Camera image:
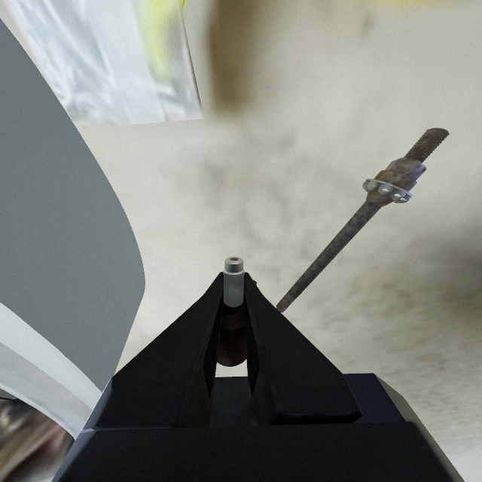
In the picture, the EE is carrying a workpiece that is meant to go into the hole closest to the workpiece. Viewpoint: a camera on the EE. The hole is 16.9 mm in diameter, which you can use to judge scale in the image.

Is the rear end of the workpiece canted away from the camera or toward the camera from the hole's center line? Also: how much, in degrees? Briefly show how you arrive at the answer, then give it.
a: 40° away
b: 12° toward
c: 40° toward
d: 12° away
If it were straight, the workpiece would be seen about 41° from end-on
It's seen about 53° from end-on
Its rear end leans 53 - 41 = 12° away from the camera, so its leading end points toward the camera
Final answer: d
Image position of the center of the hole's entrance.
(231, 304)
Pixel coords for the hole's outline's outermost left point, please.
(219, 304)
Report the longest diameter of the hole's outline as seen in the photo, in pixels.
22 px
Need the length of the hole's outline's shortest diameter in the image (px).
19 px
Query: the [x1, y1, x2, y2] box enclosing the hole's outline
[219, 295, 242, 314]
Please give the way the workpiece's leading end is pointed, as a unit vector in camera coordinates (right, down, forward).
[-0.02, 0.97, 0.23]
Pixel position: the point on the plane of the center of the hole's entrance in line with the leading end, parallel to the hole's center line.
(233, 304)
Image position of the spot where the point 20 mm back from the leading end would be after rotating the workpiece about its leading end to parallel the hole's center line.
(233, 281)
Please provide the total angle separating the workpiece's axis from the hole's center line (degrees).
13°
